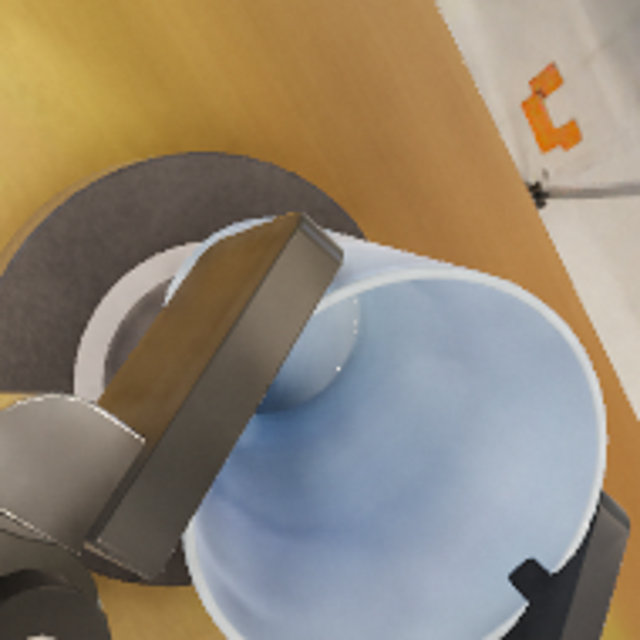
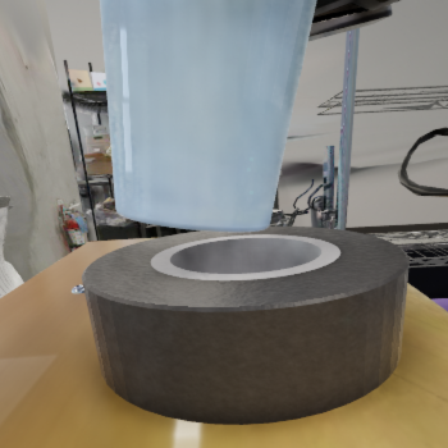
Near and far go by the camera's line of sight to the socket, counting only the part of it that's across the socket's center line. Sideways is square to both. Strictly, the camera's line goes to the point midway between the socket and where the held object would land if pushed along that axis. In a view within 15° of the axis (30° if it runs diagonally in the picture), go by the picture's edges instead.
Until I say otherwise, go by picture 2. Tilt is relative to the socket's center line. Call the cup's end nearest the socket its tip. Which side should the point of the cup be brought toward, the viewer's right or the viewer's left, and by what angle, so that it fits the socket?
The viewer's right, 9°
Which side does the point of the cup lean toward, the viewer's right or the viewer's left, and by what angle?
The viewer's left, 9°
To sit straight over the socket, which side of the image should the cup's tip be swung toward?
Right
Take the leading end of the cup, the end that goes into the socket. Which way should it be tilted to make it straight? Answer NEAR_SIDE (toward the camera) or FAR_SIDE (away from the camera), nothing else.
FAR_SIDE
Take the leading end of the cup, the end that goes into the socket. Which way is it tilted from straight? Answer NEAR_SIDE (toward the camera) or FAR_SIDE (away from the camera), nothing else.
NEAR_SIDE
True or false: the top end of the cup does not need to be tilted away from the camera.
True
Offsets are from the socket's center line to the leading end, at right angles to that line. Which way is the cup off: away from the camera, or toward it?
toward
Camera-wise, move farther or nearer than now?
Farther
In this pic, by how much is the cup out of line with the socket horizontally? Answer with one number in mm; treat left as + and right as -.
+12.8 mm
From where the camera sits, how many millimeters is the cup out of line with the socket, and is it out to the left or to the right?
12.8 mm, to the left
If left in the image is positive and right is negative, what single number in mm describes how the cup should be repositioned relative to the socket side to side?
-12.8 mm
